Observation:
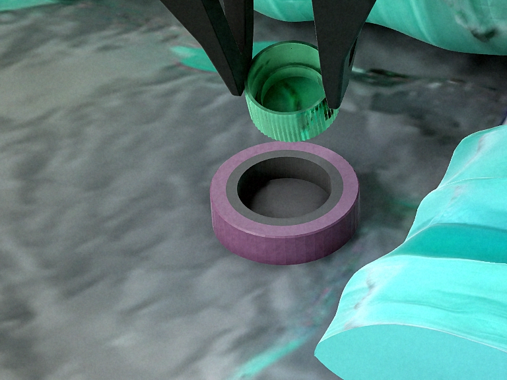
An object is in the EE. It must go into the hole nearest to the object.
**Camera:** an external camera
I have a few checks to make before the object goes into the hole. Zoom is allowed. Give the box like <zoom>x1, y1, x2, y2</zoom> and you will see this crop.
<zoom>180, 30, 420, 270</zoom>
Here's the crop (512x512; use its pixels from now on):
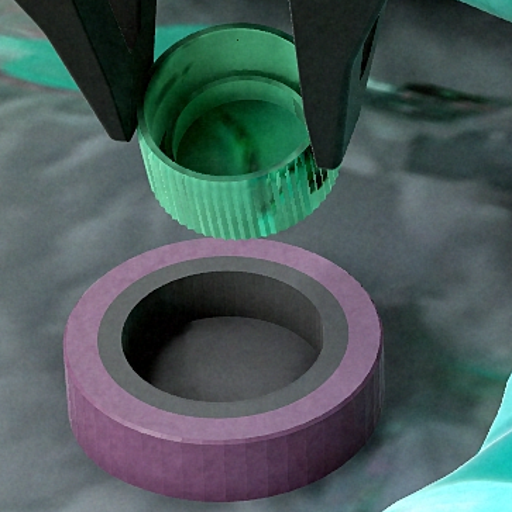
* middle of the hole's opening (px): (222, 335)
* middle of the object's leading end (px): (245, 161)
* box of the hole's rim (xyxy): [121, 270, 324, 402]
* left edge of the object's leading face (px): (148, 171)
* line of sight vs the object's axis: 35°
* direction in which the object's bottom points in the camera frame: [0.14, 0.52, 0.84]
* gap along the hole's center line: 37.5 mm
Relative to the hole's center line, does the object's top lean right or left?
left
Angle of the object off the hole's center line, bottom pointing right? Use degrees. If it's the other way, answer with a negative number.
6
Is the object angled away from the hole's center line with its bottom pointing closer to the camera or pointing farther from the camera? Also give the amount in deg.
farther, 18°
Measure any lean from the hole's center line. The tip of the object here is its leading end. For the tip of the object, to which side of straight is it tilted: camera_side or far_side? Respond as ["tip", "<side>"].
["tip", "far_side"]
